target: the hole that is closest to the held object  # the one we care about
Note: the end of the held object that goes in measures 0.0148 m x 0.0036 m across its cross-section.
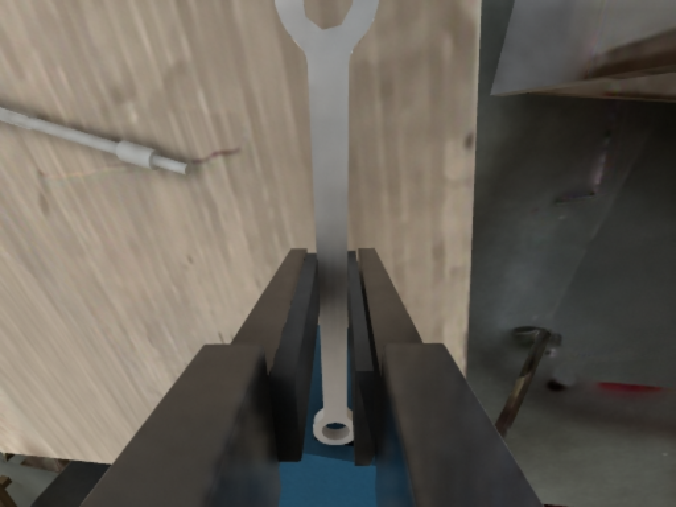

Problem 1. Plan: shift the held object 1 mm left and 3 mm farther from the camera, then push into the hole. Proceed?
No. Roll the held object 9 degrees clockwise, as seen from its back end. Then make that move, and push it straight in.

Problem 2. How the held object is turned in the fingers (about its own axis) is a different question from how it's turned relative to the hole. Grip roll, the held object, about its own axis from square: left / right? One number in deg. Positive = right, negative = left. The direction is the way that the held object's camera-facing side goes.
0

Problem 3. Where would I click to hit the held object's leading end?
(336, 439)

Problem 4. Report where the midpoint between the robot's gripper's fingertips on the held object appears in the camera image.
(333, 277)

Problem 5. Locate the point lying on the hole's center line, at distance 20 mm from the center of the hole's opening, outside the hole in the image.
(334, 398)

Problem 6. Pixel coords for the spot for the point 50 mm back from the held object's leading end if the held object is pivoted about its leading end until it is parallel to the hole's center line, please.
(336, 324)

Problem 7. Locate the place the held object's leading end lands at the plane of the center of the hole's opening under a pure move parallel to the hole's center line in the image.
(336, 444)
